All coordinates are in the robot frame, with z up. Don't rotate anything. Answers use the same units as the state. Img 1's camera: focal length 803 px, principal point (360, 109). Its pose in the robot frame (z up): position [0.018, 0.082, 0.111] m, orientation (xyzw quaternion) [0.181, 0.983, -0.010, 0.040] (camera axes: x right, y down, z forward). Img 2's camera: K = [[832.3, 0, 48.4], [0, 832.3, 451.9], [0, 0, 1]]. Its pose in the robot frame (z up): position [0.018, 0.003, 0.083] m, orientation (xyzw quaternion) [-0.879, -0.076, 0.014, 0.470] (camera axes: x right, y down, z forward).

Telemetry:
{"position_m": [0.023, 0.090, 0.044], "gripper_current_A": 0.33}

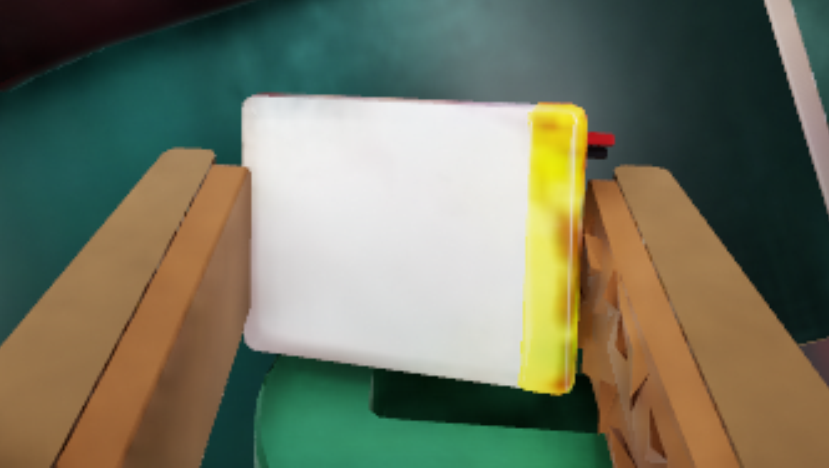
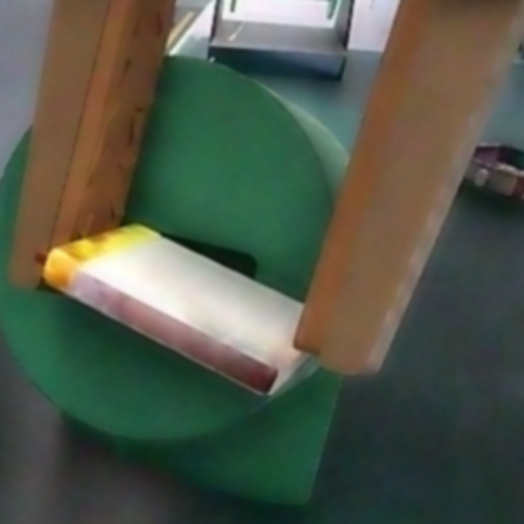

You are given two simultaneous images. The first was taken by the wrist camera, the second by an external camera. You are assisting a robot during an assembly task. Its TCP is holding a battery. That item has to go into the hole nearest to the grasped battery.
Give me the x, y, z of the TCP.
[0.023, 0.090, 0.044]
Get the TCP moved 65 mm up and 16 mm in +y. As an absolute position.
[0.023, 0.106, 0.109]
